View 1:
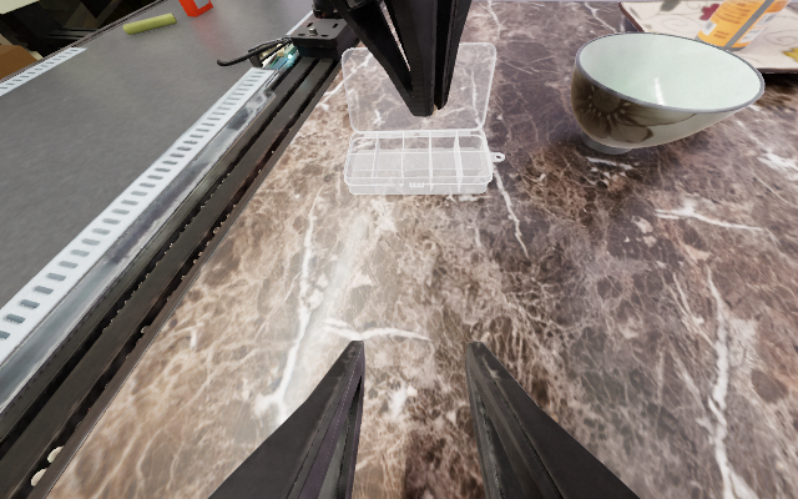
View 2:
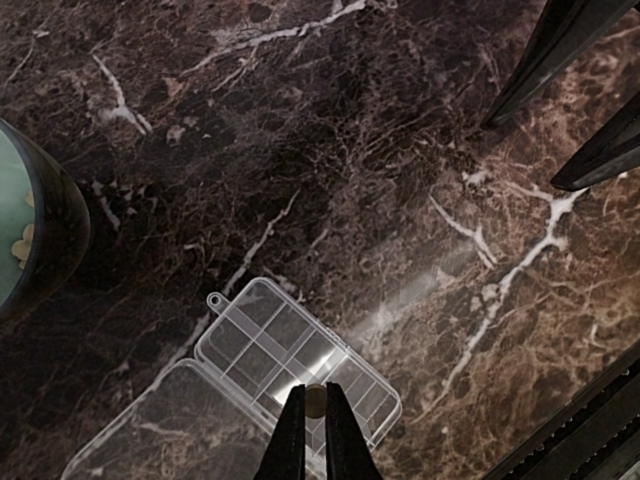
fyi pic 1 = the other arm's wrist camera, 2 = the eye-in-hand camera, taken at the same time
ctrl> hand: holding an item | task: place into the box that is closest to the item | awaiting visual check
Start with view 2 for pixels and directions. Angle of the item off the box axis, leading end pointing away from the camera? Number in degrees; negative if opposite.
0
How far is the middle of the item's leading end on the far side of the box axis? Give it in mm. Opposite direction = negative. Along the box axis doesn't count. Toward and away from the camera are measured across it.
-9.8
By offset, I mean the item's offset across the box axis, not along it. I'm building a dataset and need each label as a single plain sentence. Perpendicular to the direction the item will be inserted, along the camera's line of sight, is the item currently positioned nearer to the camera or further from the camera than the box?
It is positioned nearer to the camera.
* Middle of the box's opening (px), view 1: (416, 164)
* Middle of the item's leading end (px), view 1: (427, 113)
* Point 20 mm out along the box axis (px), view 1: (417, 144)
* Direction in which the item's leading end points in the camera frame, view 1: [0.05, 0.49, 0.87]
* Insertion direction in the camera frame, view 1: [0.05, 0.50, 0.87]
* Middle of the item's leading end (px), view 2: (315, 396)
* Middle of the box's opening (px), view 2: (315, 360)
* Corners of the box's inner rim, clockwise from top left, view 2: (316, 329), (345, 354), (314, 392), (284, 366)
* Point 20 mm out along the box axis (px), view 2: (315, 379)
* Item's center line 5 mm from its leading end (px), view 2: (315, 404)
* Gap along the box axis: 48.4 mm
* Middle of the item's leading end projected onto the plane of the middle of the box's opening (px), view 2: (314, 344)
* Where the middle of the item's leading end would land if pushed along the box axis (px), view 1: (424, 170)
